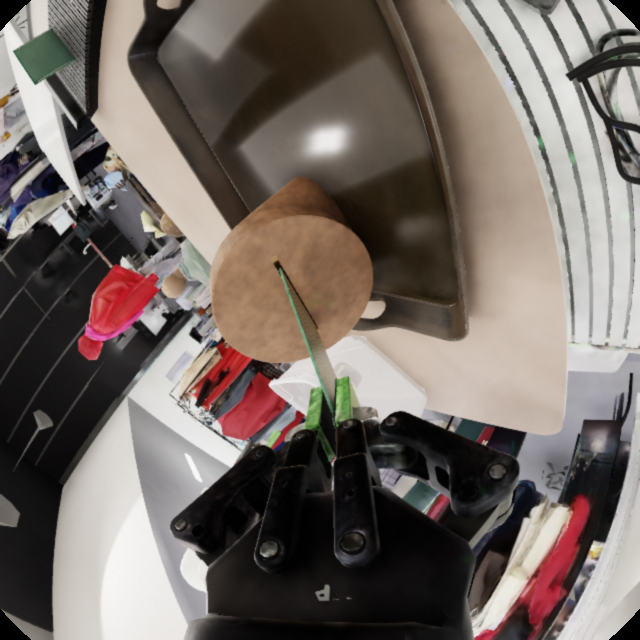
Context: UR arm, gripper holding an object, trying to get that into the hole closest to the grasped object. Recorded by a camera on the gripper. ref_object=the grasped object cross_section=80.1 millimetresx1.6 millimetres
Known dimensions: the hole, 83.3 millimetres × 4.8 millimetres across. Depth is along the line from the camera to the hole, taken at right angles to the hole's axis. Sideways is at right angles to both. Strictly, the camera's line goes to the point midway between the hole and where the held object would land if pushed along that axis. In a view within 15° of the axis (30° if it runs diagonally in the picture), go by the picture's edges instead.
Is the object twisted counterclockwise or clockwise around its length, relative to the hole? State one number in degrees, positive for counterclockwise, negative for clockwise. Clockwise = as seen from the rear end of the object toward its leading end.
-0.5
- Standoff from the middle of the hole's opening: 7.0 mm
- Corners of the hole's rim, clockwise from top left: (272, 263), (278, 259), (318, 328), (314, 331)
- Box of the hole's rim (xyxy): [272, 259, 318, 331]
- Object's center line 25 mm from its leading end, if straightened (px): (309, 317)
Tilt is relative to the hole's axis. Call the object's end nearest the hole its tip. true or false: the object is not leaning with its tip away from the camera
true
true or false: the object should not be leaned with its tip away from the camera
false
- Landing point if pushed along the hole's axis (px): (296, 296)
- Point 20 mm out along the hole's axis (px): (305, 311)
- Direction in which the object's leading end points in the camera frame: [-0.31, -0.72, 0.62]
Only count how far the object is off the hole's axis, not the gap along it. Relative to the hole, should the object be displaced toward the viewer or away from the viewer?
Away from the viewer
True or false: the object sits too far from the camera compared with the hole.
False
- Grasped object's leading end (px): (299, 300)
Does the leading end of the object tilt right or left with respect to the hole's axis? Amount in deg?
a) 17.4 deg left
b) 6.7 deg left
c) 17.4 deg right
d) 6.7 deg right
d
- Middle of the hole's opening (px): (298, 299)
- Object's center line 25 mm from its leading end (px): (307, 322)
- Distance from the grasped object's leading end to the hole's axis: 3.0 mm
